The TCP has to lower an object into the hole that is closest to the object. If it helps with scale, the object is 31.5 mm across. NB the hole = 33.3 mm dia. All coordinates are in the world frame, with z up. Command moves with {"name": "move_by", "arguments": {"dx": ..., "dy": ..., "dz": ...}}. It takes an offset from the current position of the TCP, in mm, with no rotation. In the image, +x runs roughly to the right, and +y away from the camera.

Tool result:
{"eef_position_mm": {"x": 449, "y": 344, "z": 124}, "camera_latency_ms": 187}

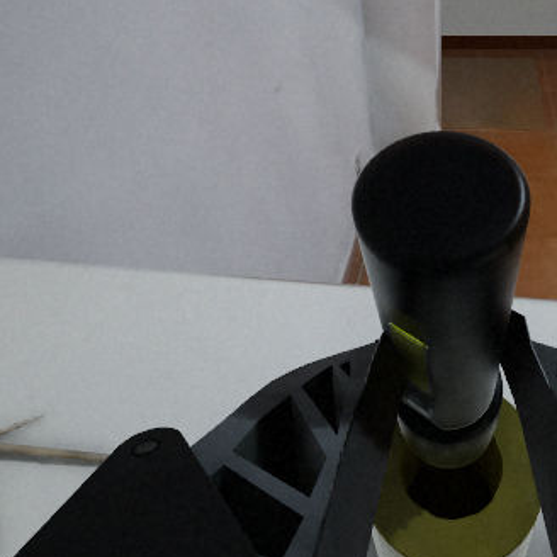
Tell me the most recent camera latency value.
187 ms
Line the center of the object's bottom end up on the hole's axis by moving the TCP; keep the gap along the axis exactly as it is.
{"name": "move_by", "arguments": {"dx": 0, "dy": -11, "dz": 0}}
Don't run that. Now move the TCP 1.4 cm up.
{"name": "move_by", "arguments": {"dx": 0, "dy": 0, "dz": 14}}
